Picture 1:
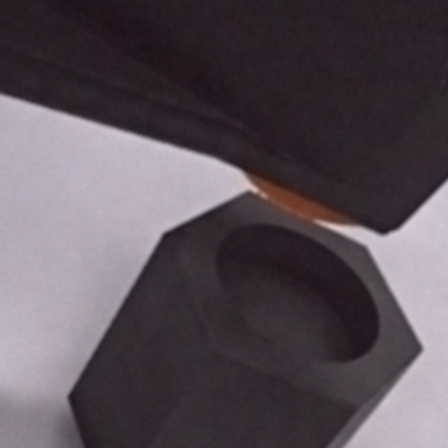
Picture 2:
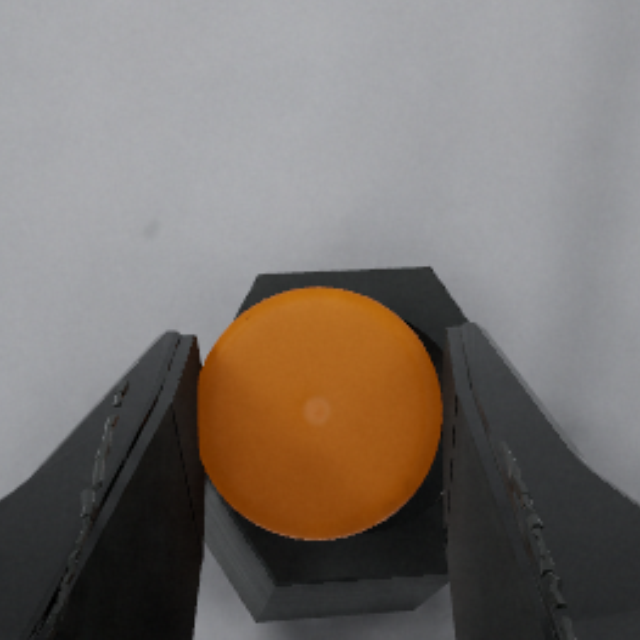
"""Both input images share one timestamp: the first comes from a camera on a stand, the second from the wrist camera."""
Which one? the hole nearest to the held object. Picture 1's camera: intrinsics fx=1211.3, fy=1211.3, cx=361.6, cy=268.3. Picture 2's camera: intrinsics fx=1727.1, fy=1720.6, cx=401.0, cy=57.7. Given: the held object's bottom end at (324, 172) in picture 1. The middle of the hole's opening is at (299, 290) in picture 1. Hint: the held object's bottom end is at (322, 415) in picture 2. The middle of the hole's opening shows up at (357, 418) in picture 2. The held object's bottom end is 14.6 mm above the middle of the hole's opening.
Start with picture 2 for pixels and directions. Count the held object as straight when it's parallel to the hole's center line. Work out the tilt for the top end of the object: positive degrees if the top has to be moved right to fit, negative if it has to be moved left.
+7.9°
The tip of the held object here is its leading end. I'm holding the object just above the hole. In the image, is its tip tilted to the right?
Yes
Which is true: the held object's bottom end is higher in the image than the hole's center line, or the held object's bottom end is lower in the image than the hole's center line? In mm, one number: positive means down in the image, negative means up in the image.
3
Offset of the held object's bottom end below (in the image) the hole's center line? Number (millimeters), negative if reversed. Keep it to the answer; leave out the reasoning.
3
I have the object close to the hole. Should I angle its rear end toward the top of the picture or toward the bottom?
Top
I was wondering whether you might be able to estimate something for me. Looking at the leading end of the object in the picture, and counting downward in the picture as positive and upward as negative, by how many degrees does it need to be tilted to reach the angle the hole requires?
+10.4°
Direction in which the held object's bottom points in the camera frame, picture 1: [-0.29, 0.78, 0.56]
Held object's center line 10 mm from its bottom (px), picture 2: (317, 411)
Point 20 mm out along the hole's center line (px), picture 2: (383, 368)
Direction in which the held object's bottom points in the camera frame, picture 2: [0.00, 0.24, 0.97]
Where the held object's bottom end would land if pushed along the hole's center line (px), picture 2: (308, 448)
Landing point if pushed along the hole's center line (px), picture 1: (266, 259)
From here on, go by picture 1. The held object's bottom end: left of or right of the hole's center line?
Left
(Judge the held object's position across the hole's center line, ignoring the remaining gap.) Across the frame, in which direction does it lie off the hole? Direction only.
left
